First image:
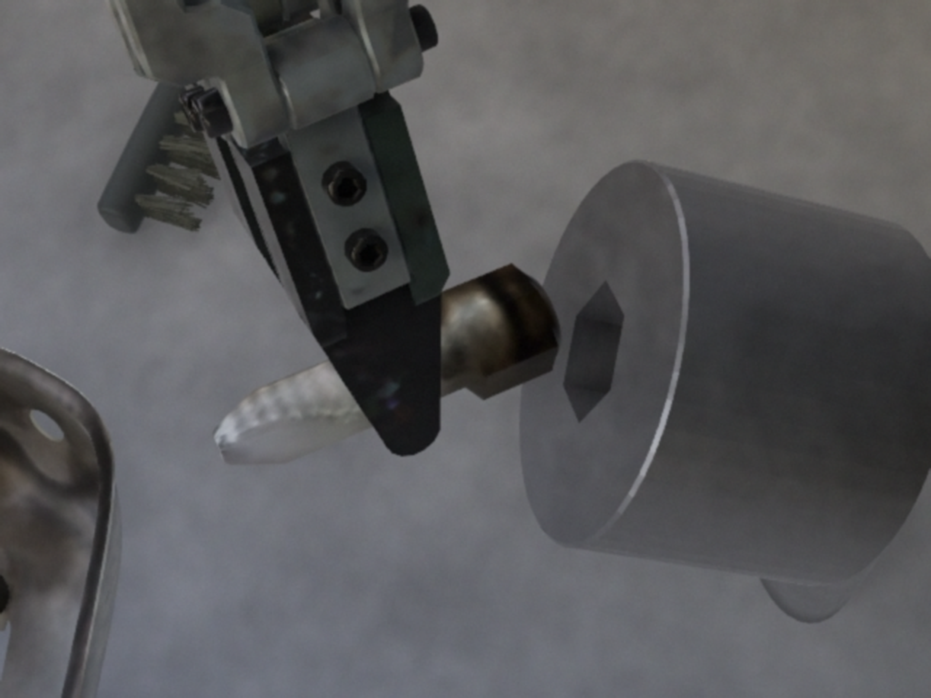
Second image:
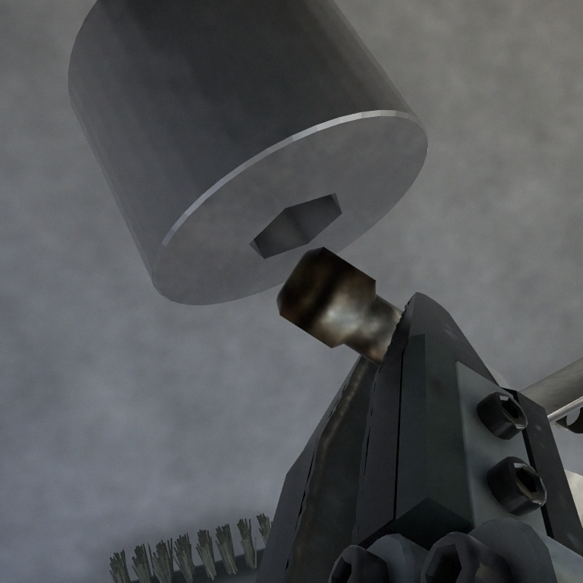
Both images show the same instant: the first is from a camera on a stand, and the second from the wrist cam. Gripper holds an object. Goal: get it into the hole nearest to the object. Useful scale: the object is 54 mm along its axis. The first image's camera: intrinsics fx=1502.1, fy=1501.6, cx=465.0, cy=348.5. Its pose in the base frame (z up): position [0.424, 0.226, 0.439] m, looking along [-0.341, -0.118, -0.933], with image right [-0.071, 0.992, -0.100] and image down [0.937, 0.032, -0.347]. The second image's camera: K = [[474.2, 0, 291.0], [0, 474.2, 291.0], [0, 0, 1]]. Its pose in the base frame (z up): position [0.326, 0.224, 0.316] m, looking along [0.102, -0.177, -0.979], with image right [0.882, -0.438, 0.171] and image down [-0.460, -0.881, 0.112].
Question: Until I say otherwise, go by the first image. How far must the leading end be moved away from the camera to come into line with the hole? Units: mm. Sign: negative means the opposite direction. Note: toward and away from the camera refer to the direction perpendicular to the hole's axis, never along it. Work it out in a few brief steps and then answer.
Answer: The first image: leading end at (545, 311), hole at (592, 351)
The second image: leading end at (290, 274), hole at (297, 228)
Let g be the gap along the axis, d the offset away from the first image's camera, and s the offset downward in the first image
s ≈ -4.6 mm
In the first image it looks 8.3 mm out along the axis: 0.93 g + 0.38 d = 8.3
In the second image it looks -5.9 mm across the axis (right is positive): -0.55 d + 0.84 s = -5.9
Solving: g = 7.4 mm, d = 3.7 mm
Answer: -3.7
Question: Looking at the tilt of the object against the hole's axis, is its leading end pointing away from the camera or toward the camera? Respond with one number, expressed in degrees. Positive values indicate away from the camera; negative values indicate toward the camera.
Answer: 0
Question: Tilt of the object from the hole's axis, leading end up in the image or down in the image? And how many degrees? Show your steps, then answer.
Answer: Leading end at (545, 311)
50 mm back along its center line: (246, 436)
If it were straight, that would be at (229, 246)
The difference has a component of 184.4 px down in the image
At about 6.82 px/mm, that's 184.4 / 6.82 = 27.0 mm
Its back end leans asin(27.0 / 50) = 33° that way, so its leading end points up in the image
Answer: Up, 33°
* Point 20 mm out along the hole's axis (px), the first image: (471, 327)
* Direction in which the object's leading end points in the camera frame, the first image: [0.90, -0.38, 0.23]
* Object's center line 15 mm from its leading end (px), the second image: (353, 314)
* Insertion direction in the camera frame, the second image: [-0.47, -0.84, 0.27]
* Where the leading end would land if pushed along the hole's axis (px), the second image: (273, 243)
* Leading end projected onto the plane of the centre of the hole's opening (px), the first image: (589, 320)
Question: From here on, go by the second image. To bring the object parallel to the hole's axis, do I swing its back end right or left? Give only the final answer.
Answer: Left
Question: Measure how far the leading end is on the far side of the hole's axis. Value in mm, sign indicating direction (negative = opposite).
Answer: 0.7
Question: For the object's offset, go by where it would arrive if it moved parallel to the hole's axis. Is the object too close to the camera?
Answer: No.
